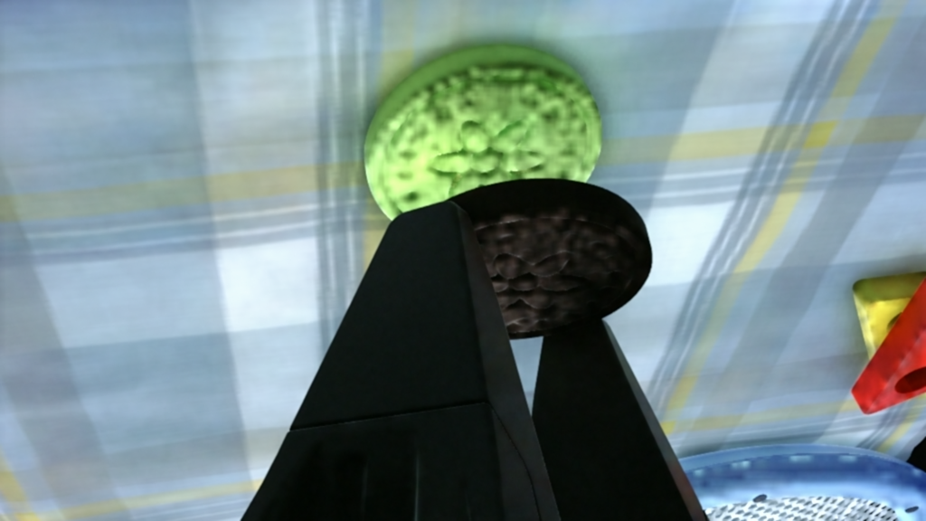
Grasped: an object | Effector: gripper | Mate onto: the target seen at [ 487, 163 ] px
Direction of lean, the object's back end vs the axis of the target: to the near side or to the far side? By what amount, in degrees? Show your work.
If it were straight, the object would be seen about 50° from end-on
It's seen about 60° from end-on
Its back end leans 60 - 50 = 10° to the far side, so its leading end points to the near side
Final answer: 10° to the far side
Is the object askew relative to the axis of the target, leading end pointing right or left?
right
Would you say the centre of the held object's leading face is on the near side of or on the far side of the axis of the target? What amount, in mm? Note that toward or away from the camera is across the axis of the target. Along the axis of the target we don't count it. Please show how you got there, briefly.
Leading end at (521, 251), target at (487, 163)
Gap along the axis ≈ 25.8 mm
Pushed straight on, it lands at (486, 147)
Its miss has a component of 15.0 px to the near side
Scale that way ≈ 4.05 px/mm
Offset = 15.0 / 4.05 = 3.7 mm
Final answer: 3.7 mm to the near side
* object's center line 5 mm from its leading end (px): (525, 278)
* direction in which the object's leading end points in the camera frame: [-0.12, -0.86, 0.49]
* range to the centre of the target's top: 16.2 cm
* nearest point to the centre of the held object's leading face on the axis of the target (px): (521, 266)
